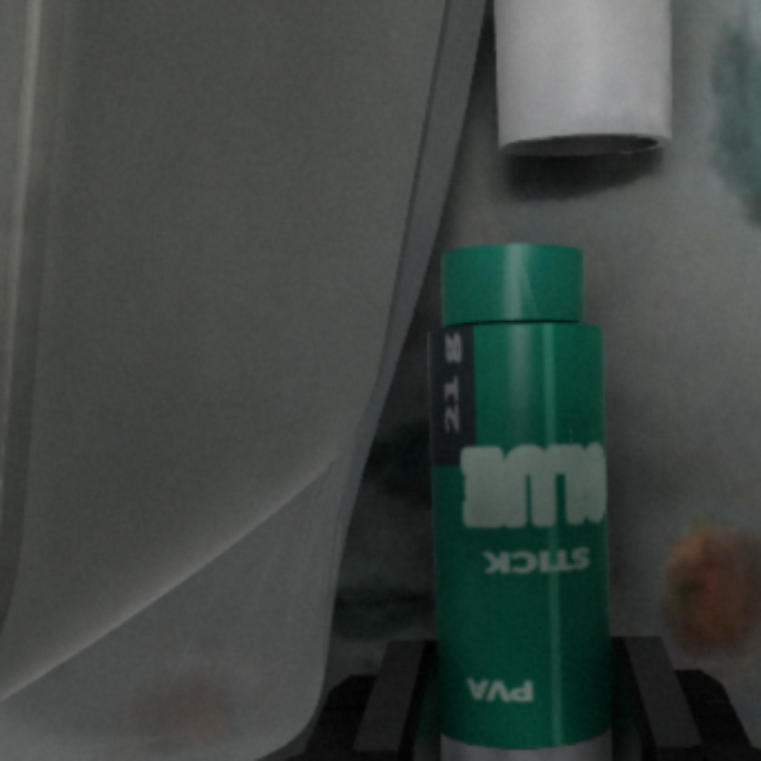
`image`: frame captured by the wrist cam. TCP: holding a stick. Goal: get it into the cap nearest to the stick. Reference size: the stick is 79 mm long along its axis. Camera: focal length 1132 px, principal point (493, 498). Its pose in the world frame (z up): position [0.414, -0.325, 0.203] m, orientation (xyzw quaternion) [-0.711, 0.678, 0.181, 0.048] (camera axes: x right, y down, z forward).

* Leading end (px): (512, 254)
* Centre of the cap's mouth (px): (584, 146)
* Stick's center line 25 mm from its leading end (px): (517, 438)
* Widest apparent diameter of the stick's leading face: 142 px
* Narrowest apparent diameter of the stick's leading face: 22 px
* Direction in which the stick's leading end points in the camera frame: [-0.03, -1.00, -0.06]
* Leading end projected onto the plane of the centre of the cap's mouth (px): (509, 139)

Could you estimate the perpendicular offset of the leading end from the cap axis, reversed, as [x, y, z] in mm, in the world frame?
[0.4, -7.2, -12.3]

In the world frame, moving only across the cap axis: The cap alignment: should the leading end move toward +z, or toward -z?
-z

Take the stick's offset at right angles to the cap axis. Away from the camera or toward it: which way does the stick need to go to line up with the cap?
away

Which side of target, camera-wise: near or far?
Near.

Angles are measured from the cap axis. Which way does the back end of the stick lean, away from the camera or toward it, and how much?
Toward the camera, 7 degrees.

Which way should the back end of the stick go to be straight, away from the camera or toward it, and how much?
Away from the camera, 7 degrees.

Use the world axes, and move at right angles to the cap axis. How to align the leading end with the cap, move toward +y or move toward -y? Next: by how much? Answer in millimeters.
-y, 7 mm

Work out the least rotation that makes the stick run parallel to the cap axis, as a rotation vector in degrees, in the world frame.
[0, -6, -2]
